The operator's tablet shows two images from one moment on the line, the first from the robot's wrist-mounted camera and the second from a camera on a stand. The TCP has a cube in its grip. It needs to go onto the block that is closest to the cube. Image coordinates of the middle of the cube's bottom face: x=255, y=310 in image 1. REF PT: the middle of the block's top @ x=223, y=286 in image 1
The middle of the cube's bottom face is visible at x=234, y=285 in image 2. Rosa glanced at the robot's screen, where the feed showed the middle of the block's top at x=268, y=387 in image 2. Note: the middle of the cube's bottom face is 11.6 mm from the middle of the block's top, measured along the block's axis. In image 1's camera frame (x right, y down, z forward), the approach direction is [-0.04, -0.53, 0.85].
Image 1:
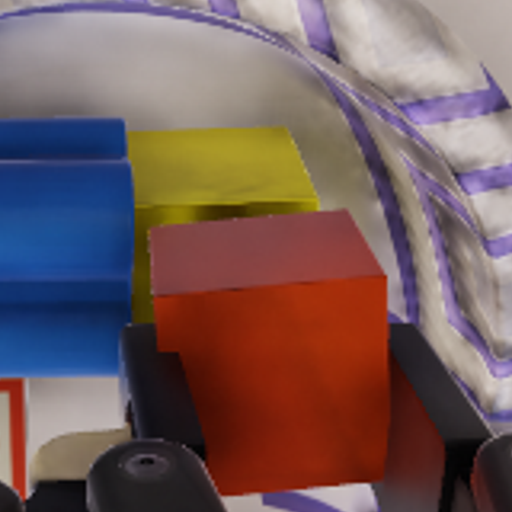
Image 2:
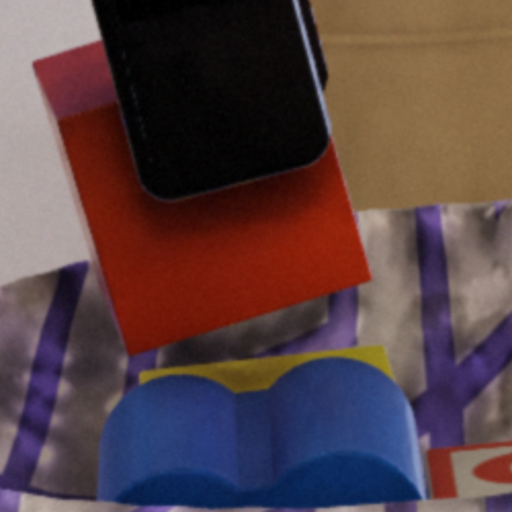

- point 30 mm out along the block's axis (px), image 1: x=250, y=398
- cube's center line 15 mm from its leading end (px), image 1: x=266, y=350
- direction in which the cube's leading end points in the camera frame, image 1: [0.02, -0.38, 0.93]
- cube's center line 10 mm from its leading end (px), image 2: x=210, y=204
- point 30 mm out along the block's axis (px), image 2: x=241, y=132
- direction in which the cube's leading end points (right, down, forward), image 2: [0.29, 0.90, 0.32]
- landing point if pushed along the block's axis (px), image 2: x=244, y=382
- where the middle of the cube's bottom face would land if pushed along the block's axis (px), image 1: x=244, y=271

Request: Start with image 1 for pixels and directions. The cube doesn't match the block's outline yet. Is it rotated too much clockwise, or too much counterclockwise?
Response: It's rotated too much counterclockwise.

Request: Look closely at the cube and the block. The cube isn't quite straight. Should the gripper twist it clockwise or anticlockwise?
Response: clockwise

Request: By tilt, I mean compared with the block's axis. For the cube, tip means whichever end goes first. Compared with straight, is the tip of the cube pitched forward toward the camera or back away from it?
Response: The tip is pitched back away from the camera.

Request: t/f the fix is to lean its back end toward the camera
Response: false

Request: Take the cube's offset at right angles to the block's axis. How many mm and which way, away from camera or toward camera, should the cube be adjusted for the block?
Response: 1.7 mm away from the camera.

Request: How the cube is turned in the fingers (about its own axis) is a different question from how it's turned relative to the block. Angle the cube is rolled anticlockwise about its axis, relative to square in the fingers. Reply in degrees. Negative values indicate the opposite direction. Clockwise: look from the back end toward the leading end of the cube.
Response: 7

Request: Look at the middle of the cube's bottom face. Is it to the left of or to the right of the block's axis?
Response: right

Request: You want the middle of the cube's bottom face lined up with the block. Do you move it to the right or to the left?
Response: left

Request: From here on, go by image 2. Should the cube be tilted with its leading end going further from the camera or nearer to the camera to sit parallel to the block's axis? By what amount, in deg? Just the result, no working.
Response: 3 deg nearer

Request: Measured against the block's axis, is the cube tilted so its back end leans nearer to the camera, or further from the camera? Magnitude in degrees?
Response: 3 deg nearer
